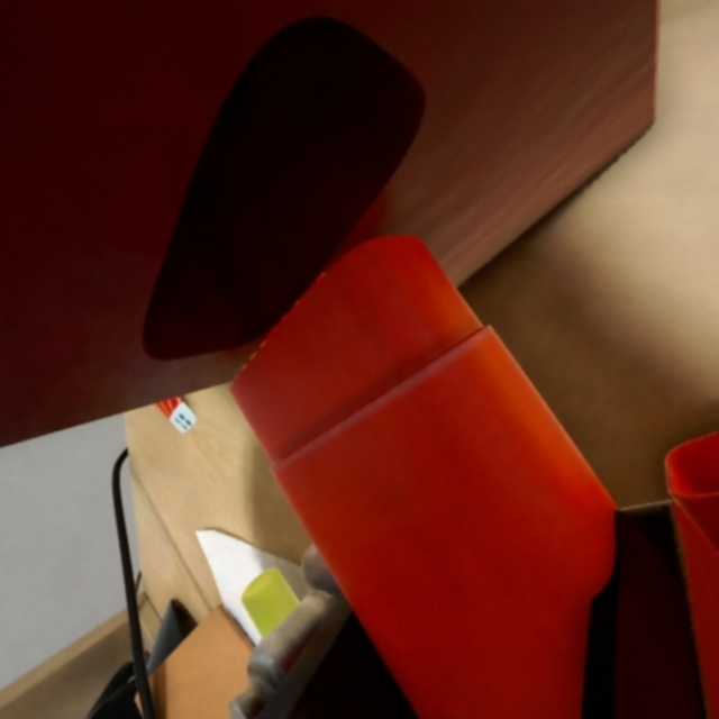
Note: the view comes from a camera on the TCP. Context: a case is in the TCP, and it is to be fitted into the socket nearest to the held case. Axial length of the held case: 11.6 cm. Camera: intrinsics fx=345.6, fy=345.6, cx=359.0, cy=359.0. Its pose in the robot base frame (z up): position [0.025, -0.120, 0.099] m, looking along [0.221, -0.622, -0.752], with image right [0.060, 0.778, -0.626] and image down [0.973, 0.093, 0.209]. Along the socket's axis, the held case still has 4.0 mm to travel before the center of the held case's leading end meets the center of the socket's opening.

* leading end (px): (312, 326)
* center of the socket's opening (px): (265, 255)
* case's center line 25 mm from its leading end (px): (401, 464)
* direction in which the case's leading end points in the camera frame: [-0.54, -0.83, 0.12]
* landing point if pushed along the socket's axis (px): (300, 305)
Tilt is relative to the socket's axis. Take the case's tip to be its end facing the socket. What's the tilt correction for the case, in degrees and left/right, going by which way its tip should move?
2° right
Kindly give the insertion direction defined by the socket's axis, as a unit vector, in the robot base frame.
[-0.80, -0.60, 0.00]
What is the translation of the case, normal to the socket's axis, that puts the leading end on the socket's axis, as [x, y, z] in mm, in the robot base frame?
[-6.6, 8.9, 12.3]
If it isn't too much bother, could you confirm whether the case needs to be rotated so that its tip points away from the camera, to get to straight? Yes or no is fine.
Yes
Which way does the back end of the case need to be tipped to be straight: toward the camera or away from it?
The back end needs to be tipped toward the camera.
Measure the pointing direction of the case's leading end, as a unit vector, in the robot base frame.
[-0.82, -0.57, 0.08]
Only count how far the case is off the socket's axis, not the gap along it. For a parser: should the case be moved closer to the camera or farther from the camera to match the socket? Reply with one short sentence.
It should be moved closer to the camera.
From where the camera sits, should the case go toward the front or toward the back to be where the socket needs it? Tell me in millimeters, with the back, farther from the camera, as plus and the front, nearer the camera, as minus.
-16.6 mm
